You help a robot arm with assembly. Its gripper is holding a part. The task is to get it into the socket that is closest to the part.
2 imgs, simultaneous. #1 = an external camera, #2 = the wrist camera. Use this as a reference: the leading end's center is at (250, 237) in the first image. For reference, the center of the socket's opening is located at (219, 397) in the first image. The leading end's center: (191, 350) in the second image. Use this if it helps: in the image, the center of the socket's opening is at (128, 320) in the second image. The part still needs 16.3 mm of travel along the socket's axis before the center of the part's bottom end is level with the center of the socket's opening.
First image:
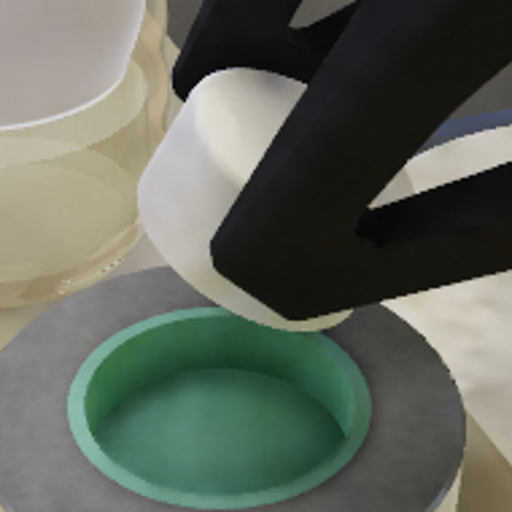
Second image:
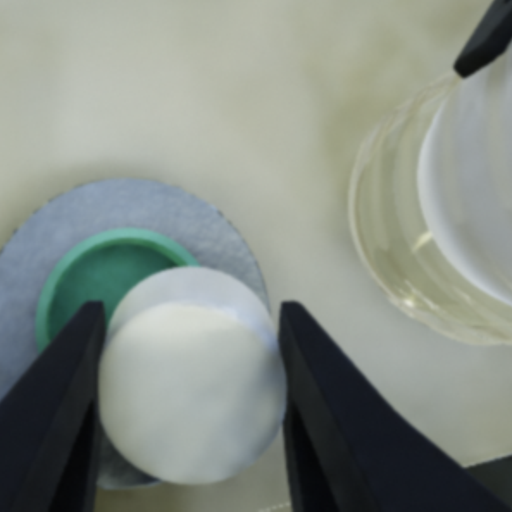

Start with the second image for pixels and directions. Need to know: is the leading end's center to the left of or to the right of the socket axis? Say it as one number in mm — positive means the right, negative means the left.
10.1
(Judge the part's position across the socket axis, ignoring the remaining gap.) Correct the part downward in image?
No
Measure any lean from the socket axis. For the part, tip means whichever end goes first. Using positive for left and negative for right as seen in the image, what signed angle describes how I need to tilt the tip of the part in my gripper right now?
9°
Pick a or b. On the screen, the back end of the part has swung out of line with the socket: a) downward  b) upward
a
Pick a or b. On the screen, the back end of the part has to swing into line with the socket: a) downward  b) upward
b
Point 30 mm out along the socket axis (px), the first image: (219, 186)
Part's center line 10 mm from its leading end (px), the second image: (190, 379)
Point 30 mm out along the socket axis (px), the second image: (141, 314)
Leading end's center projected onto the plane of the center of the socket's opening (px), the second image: (178, 349)
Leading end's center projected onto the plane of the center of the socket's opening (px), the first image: (248, 342)
